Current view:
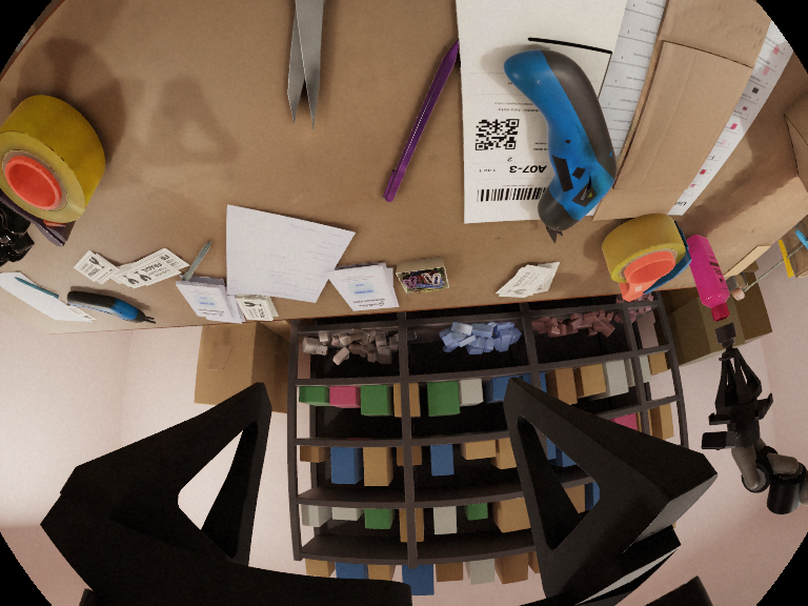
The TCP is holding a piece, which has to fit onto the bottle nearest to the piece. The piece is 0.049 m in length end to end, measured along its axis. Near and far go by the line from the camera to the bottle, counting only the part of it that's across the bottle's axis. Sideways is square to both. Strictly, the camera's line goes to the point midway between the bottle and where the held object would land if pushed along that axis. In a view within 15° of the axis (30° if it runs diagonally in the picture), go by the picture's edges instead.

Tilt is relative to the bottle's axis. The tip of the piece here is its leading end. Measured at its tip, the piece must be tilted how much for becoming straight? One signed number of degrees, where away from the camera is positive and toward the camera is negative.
+5°

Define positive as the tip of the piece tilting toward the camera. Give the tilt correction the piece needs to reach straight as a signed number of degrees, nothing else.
-5

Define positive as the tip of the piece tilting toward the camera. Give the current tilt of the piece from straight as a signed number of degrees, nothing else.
5
